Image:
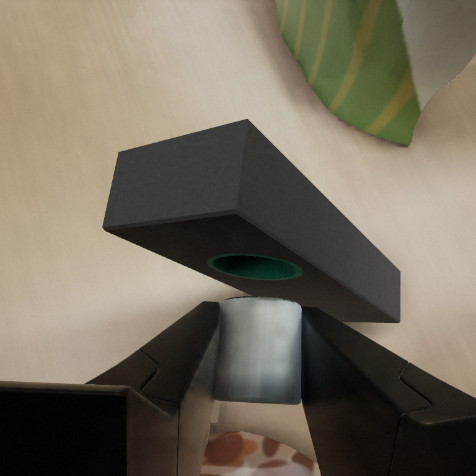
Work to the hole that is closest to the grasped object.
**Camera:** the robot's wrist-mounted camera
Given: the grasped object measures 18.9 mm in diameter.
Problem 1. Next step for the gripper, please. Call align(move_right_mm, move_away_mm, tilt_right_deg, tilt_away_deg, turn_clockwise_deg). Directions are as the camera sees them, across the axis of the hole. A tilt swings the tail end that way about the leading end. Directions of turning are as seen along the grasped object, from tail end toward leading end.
align(-2.1, 0.0, -4, 0, 0)
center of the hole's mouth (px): x=254, y=268
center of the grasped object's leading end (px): x=260, y=303
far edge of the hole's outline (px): x=253, y=278
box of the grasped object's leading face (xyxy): [219, 295, 301, 311]
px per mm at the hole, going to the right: 4.2
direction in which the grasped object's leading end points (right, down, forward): [0.05, -0.95, 0.32]
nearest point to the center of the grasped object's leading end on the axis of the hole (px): x=251, y=302
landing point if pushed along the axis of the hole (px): x=263, y=269
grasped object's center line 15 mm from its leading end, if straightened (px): x=253, y=371
